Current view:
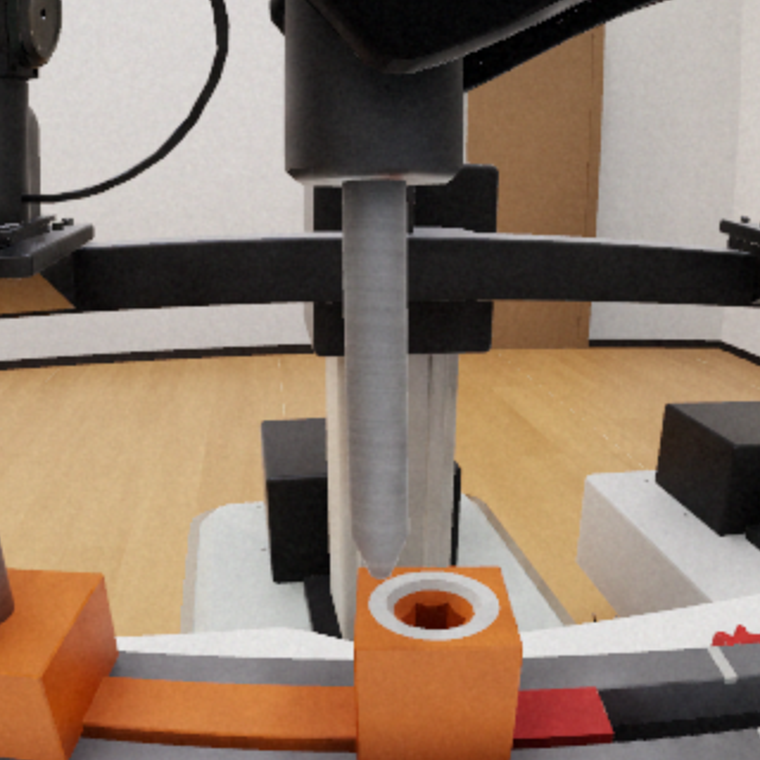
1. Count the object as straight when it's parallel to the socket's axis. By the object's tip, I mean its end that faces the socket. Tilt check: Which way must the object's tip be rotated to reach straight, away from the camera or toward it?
The tip must be rotated 4° away from the camera.
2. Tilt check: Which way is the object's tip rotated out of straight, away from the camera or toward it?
The tip is rotated 4° toward the camera.
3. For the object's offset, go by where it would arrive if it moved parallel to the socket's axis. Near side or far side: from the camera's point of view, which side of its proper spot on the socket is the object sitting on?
Near side
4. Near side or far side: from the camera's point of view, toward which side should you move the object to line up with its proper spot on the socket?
Far side
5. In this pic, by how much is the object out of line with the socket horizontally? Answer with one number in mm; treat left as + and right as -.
+5.9 mm
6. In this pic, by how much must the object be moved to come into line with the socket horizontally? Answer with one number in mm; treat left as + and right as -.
-5.9 mm
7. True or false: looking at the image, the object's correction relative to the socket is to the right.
True
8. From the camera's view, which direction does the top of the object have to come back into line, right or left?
Right
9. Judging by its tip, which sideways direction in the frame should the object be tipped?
Left
